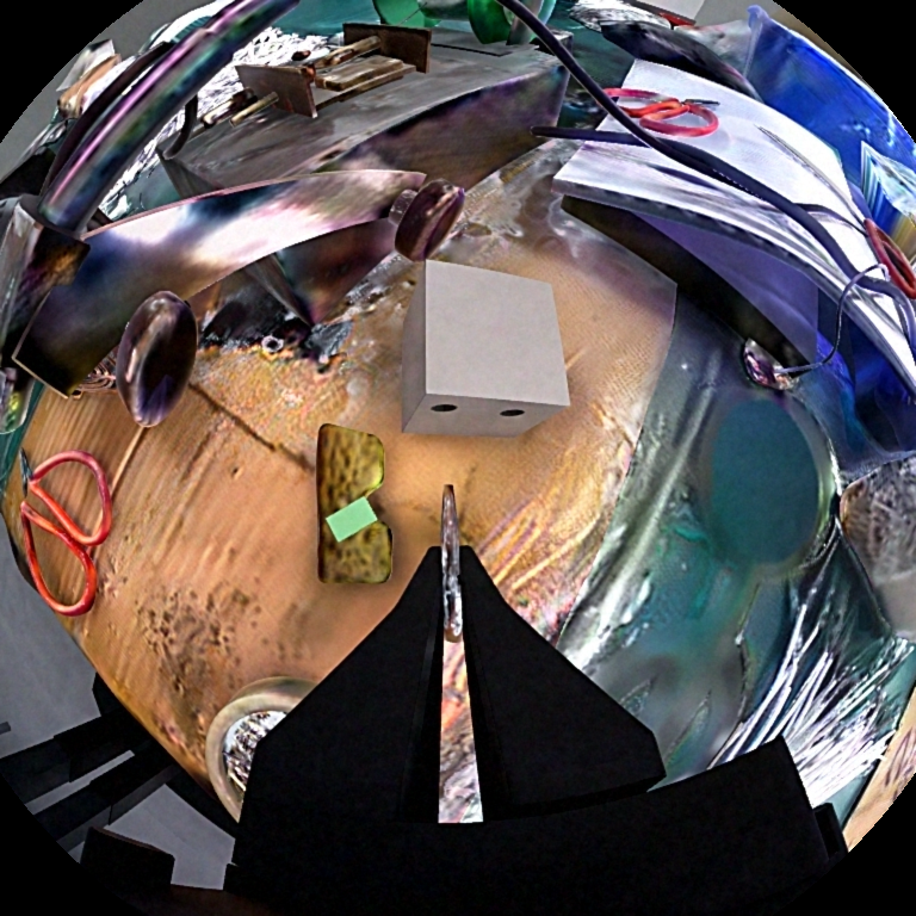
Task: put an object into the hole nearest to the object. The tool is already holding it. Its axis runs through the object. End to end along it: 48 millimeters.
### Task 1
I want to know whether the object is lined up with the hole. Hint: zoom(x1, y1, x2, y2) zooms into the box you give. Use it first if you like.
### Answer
zoom(320, 380, 560, 620)
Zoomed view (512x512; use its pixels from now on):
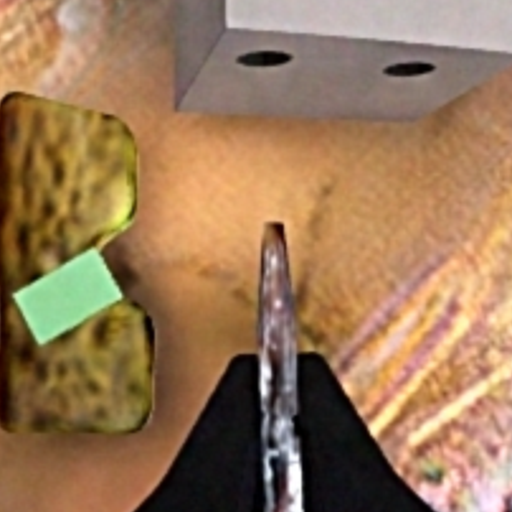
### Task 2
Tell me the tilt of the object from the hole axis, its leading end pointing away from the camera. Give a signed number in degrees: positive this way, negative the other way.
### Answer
-14
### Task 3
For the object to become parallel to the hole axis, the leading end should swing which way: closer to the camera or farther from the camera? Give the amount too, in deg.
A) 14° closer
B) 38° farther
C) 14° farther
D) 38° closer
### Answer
C
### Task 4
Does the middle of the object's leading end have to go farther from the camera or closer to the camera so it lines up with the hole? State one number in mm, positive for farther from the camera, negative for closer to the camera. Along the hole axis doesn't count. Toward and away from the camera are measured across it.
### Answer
3
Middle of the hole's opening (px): (264, 59)
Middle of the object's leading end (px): (273, 222)
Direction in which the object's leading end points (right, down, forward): [-0.03, -1.00, -0.04]
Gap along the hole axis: 23 mm
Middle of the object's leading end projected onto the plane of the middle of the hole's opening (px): (268, 52)
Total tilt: 14°
